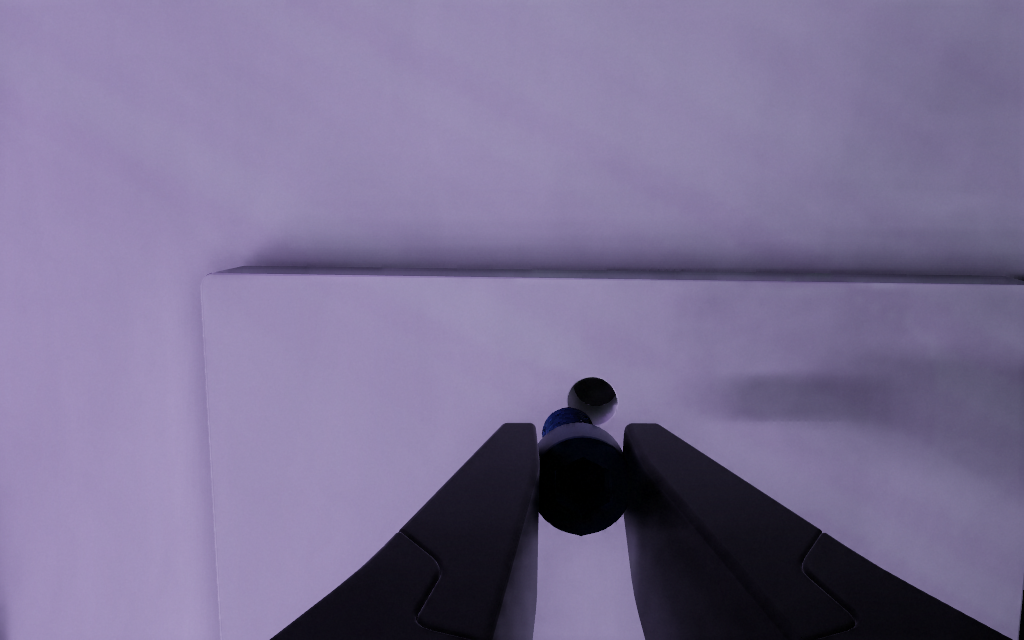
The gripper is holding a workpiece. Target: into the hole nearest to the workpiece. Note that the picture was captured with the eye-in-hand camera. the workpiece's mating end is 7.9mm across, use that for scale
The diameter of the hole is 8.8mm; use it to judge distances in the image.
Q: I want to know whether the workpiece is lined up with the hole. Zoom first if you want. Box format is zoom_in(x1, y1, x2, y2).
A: zoom_in(460, 340, 670, 550)
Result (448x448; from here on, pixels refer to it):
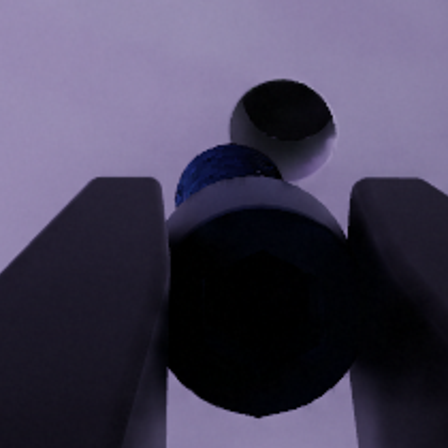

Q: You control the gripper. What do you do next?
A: Tilt the workpiece's tail end 8 degrees left and 3 degrees down in the image, pivoting on its leading end. Shift the workpiece 3 mm right and 2 mm down in the image. Then guide it straight in.
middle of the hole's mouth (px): (282, 131)
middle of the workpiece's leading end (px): (230, 196)
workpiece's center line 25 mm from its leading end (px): (256, 298)
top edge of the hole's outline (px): (283, 80)
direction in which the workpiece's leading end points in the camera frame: [0.00, -0.11, 0.99]

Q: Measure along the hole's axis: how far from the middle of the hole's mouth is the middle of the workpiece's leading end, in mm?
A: Hard to tell from nearly end-on: about 20 to 37 mm. A look from the side would settle it.
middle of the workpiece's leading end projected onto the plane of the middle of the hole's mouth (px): (252, 111)
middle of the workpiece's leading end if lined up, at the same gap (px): (266, 220)
